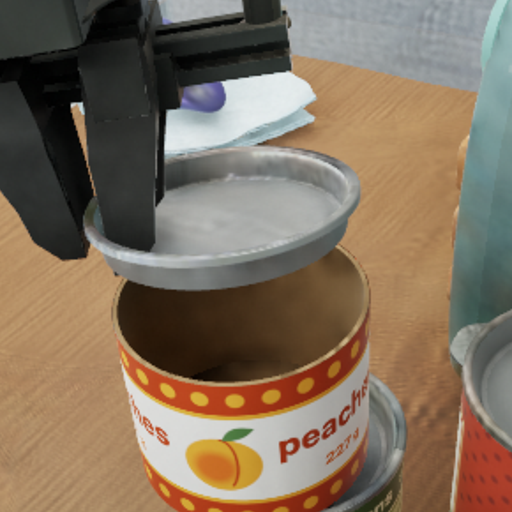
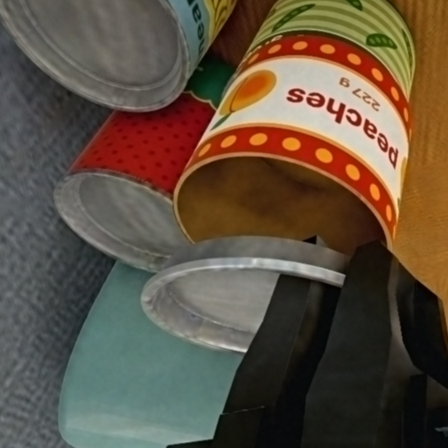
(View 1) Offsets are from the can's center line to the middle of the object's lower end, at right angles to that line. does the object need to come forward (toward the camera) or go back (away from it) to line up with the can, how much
forward, 3 mm
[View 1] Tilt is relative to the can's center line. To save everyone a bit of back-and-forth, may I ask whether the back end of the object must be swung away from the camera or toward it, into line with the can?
Toward
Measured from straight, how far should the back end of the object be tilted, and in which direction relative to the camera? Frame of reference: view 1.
11°, toward the camera
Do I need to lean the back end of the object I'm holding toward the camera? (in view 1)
Yes.
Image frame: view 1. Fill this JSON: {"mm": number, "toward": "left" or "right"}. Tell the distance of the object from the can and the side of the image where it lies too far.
{"mm": 2, "toward": "left"}
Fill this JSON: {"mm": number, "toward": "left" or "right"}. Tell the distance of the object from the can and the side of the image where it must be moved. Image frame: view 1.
{"mm": 2, "toward": "right"}
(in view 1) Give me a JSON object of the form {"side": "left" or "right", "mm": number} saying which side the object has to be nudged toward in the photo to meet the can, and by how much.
{"side": "right", "mm": 2}
